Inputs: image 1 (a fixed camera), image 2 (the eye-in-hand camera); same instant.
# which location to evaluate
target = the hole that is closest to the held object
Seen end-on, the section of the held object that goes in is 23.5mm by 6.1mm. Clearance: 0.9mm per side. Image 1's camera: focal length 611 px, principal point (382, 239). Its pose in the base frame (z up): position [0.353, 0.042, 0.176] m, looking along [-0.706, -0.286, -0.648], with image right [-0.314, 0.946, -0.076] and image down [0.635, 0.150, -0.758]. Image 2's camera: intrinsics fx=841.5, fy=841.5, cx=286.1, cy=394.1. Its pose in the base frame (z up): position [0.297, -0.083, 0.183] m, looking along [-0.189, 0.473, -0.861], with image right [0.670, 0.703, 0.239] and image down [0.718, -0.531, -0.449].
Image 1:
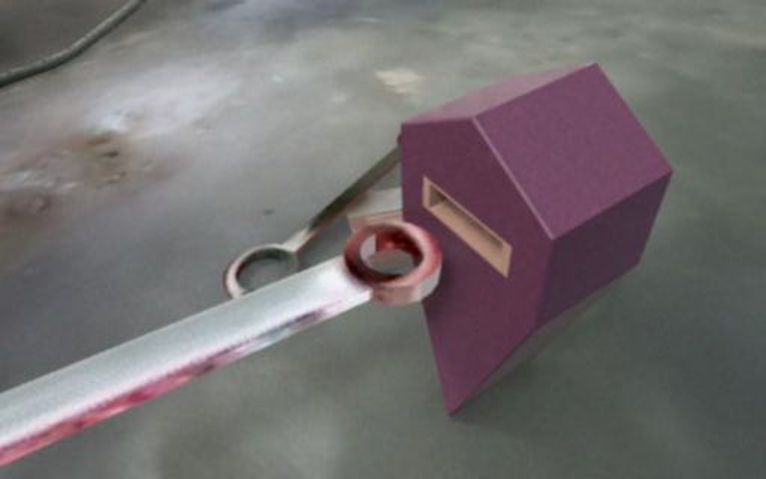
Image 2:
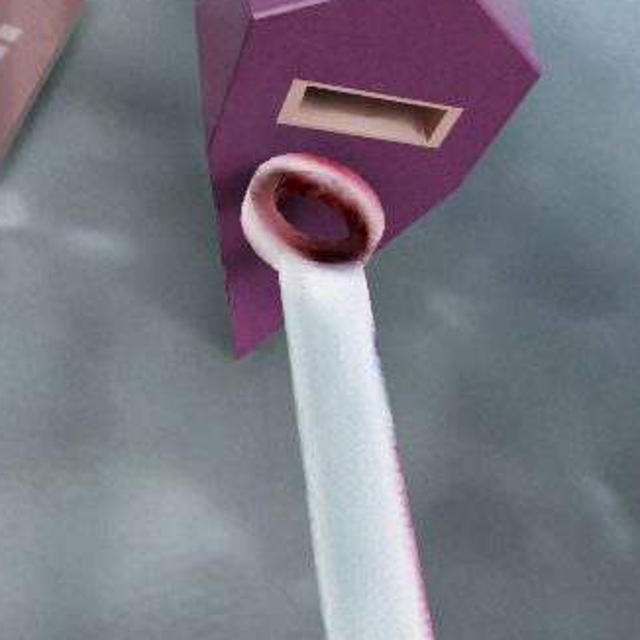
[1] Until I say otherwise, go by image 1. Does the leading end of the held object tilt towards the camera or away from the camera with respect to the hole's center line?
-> away

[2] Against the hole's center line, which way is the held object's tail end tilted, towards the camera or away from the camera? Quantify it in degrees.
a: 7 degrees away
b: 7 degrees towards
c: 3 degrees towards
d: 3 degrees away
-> c

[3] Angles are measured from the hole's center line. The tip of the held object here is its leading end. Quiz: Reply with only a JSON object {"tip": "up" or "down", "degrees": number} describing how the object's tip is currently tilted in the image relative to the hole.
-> {"tip": "down", "degrees": 4}

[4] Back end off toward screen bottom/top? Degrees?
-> Toward screen top, 4°

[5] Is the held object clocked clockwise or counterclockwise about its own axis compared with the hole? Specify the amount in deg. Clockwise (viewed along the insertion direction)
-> 1 degree counterclockwise

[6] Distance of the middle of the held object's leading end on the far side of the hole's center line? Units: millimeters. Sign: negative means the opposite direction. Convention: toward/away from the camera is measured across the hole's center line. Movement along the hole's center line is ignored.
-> 14

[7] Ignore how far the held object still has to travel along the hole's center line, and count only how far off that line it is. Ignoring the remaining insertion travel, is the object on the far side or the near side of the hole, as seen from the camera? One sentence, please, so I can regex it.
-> It is on the far side.

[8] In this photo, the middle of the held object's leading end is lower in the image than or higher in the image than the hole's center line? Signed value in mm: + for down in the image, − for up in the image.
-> 1

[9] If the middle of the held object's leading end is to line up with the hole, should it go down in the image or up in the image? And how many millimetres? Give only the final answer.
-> 1 mm up
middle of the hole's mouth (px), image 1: (463, 224)
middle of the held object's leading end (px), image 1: (431, 244)
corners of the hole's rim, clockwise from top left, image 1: (429, 183), (503, 243), (499, 268), (429, 208)
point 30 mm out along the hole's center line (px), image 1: (353, 282)
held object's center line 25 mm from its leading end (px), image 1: (344, 281)
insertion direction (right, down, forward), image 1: [0.82, -0.41, 0.39]
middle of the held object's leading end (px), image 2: (304, 166)
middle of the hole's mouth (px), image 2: (370, 115)
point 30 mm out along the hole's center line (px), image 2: (400, 262)
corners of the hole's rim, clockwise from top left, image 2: (307, 85), (448, 110), (427, 142), (291, 121)
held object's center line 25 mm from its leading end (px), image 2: (323, 279)
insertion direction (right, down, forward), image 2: [-0.11, -0.89, 0.44]
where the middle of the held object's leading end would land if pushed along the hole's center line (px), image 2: (302, 155)
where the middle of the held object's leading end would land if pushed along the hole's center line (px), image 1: (439, 240)
